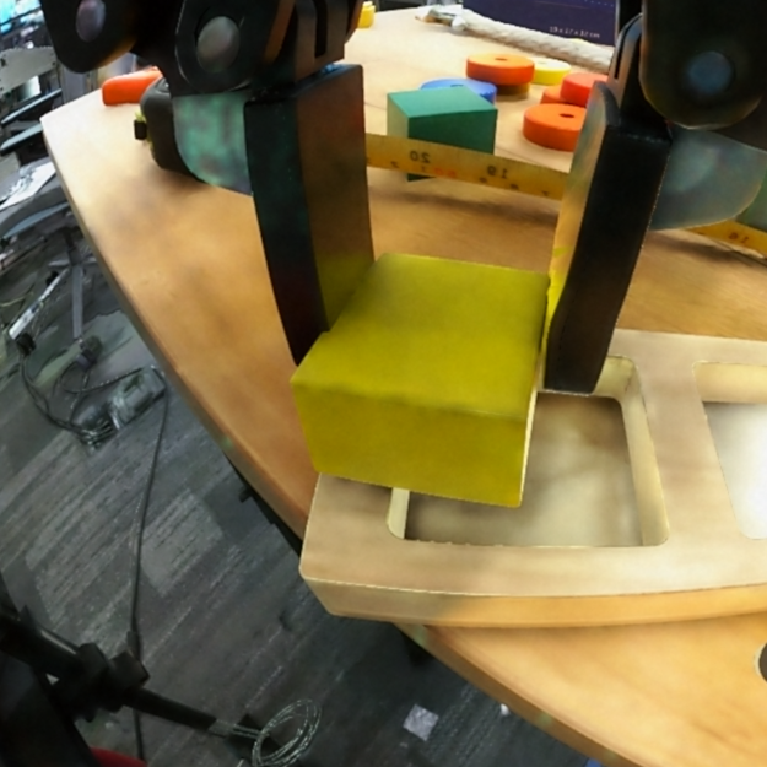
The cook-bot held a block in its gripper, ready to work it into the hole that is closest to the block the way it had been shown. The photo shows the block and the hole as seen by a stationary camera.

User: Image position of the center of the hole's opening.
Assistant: (529, 434)
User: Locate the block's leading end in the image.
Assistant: (439, 407)
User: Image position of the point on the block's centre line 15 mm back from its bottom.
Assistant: (436, 323)
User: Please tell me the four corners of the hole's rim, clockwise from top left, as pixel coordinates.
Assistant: (421, 342), (635, 356), (670, 546), (386, 540)
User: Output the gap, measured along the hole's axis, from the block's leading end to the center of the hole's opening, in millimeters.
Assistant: 4.6 mm
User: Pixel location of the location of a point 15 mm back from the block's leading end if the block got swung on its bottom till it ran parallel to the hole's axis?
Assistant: (434, 330)
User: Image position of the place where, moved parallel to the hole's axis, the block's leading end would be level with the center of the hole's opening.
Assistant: (441, 426)
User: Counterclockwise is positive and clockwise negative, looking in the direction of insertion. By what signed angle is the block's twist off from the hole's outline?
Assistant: -6.9°
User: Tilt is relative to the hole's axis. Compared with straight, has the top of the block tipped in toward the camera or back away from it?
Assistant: It has tipped 6.1 degrees back away from the camera.
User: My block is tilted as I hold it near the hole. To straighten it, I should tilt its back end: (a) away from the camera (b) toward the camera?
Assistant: b
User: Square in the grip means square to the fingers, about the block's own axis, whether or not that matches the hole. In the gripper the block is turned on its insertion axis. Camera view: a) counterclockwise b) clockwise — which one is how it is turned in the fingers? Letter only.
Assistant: b
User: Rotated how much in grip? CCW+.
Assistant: -5.5°
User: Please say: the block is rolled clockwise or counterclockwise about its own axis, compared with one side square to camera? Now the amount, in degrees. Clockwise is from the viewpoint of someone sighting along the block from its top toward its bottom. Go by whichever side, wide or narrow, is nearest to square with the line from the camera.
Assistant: Clockwise, 15.9°
